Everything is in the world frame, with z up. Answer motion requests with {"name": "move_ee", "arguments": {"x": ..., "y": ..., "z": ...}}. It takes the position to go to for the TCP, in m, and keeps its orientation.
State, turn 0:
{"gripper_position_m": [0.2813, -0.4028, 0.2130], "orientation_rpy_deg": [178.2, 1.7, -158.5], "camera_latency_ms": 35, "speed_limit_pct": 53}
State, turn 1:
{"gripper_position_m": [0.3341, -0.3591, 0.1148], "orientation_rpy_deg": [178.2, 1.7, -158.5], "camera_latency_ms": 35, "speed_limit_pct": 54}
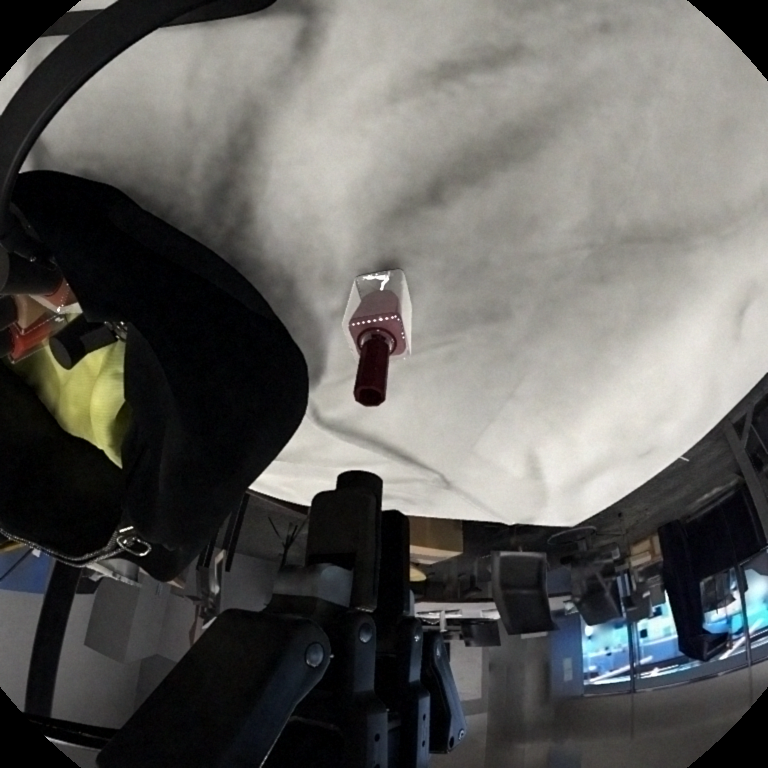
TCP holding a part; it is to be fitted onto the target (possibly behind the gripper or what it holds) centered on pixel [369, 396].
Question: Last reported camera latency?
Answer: 35 ms
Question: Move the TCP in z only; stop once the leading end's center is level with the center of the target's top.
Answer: {"name": "move_ee", "arguments": {"x": 0.3341, "y": -0.3591, "z": 0.0857}}
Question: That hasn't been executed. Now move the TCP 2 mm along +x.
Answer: {"name": "move_ee", "arguments": {"x": 0.3361, "y": -0.3591, "z": 0.1148}}
